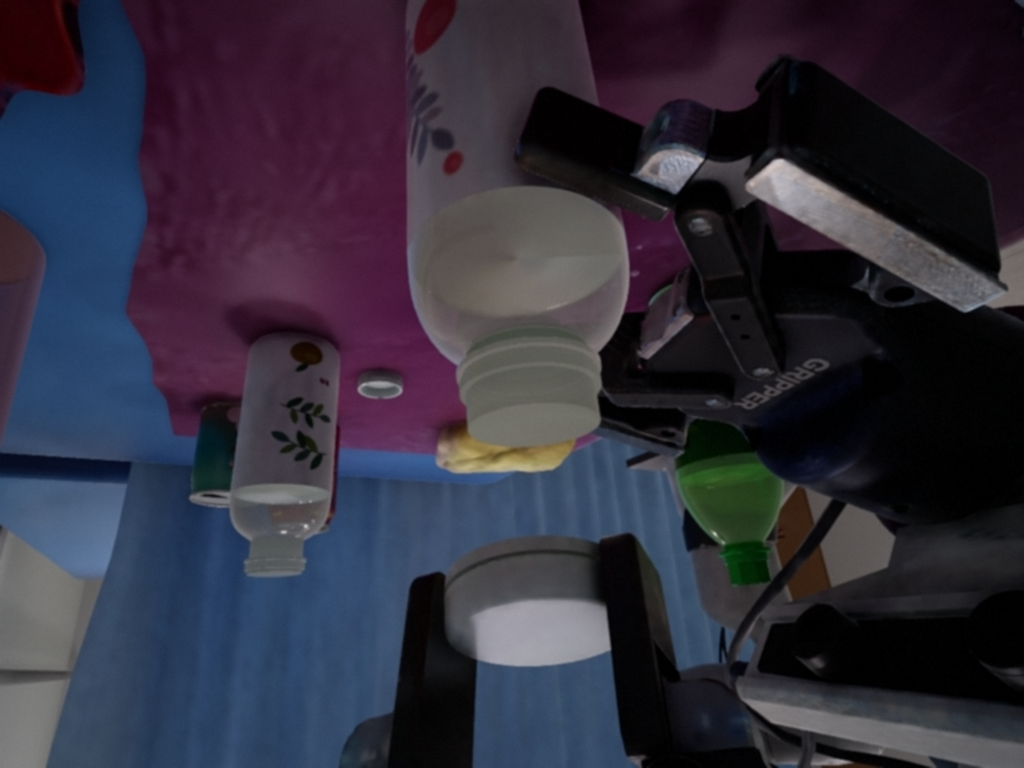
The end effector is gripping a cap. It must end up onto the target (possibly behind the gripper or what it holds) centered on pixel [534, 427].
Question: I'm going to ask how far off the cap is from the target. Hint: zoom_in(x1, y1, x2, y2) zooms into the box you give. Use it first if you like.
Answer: zoom_in(240, 220, 690, 670)
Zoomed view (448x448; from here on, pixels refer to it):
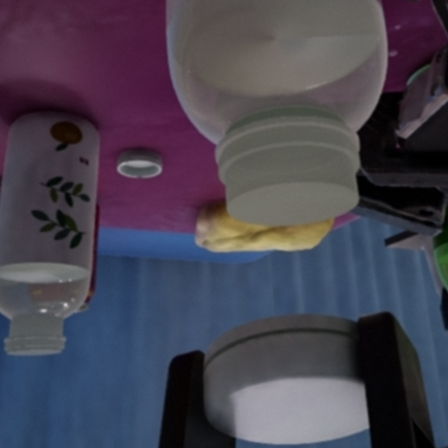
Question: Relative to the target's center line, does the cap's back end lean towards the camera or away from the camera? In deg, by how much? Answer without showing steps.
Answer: 20° towards
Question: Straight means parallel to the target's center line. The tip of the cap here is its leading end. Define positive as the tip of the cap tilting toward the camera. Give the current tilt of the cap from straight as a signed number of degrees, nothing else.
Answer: -20
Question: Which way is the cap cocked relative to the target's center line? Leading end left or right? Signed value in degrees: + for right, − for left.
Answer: 0
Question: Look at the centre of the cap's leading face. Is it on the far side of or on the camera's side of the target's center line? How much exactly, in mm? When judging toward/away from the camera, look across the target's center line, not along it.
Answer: 12.0 mm to the camera's side
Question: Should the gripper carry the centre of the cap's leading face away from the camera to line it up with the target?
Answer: Yes
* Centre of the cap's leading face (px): (294, 358)
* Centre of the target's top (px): (292, 206)
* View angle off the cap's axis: 66°
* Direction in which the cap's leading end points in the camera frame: [-0.04, -0.73, 0.69]
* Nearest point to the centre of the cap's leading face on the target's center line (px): (306, 361)
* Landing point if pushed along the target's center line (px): (281, 191)
